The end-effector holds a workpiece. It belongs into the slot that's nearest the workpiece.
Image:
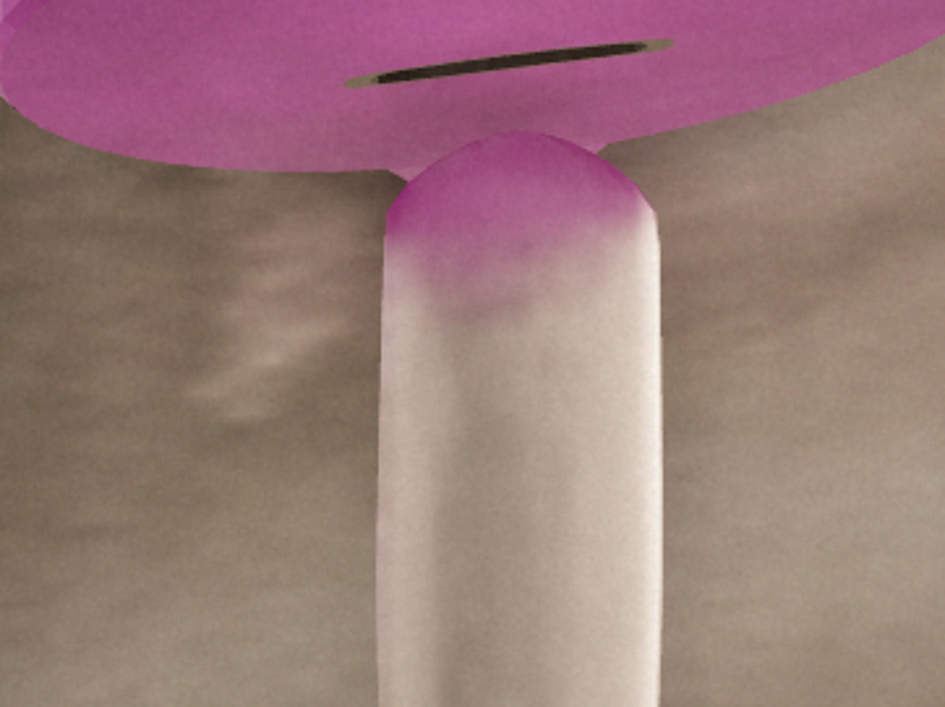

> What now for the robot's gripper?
Tilt the workpiece's back end 6° to the right and 11° away from the viewer, pivoting on its leading end. Then push it straight in.
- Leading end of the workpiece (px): (519, 134)
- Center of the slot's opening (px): (508, 62)
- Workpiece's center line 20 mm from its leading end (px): (523, 452)
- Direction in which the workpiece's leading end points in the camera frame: [0.00, -0.96, 0.27]
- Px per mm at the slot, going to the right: 15.9
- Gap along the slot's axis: 4.7 mm
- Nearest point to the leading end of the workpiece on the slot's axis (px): (518, 135)
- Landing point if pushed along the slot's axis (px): (510, 60)
